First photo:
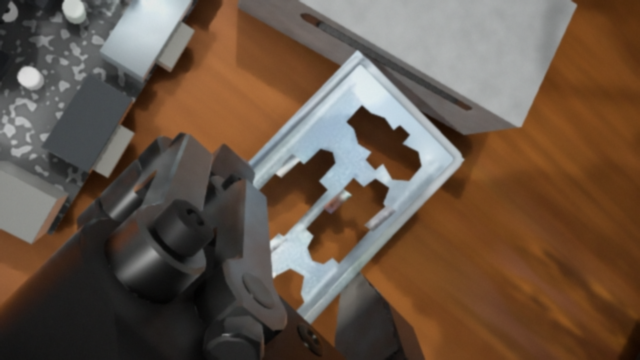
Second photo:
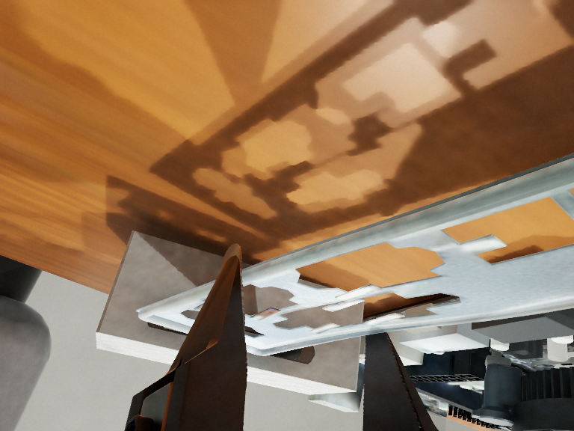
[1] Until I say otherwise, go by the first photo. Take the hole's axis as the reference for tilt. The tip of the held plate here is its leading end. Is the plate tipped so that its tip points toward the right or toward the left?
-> Its tip points toward the right.

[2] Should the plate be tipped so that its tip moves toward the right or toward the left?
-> Its tip should move toward the left.

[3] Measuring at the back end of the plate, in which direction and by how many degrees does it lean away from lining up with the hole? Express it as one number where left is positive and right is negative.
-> +17.8°

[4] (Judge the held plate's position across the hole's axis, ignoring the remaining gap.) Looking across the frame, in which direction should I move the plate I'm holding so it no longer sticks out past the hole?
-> To the left.

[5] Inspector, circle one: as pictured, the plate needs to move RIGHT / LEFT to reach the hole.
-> Left

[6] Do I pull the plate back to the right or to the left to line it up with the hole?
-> left
